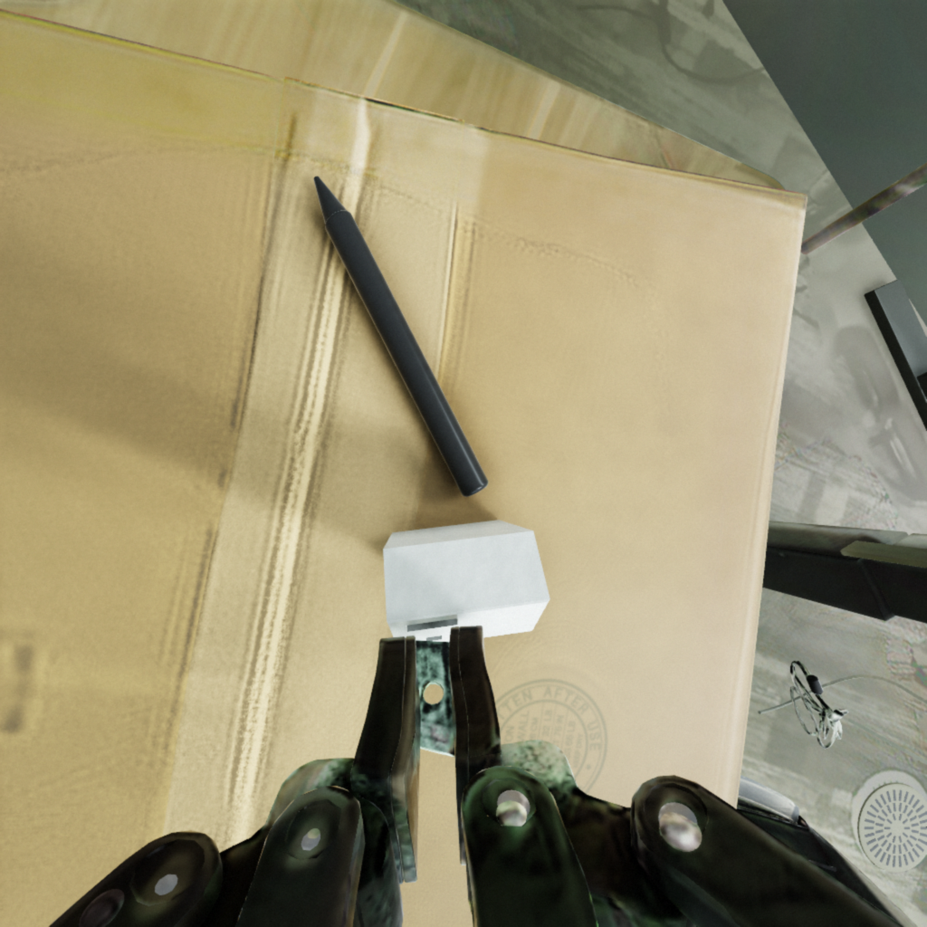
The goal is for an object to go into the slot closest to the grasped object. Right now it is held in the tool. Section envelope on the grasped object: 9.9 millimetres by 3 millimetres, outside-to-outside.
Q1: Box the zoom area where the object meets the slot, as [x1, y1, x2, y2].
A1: [330, 590, 520, 780]
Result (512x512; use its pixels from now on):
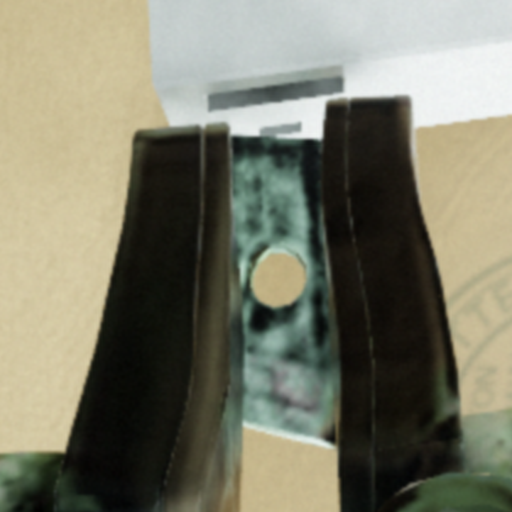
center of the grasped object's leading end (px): [274, 133]
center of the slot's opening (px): [275, 94]
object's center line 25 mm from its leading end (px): [285, 447]
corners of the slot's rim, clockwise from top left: [202, 94], [345, 75], [344, 93], [208, 112]
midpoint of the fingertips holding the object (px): [273, 200]
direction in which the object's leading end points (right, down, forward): [-0.08, -0.78, 0.62]
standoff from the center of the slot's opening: 3.0 mm
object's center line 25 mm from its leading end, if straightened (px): [305, 446]
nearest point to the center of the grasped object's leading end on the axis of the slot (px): [279, 127]
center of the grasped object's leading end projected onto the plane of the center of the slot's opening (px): [270, 100]
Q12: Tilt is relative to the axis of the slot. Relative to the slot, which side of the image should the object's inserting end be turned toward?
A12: Left
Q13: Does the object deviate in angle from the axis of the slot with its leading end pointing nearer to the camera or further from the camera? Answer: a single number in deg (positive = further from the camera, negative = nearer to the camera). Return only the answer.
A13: 5
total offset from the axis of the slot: 1.9 mm
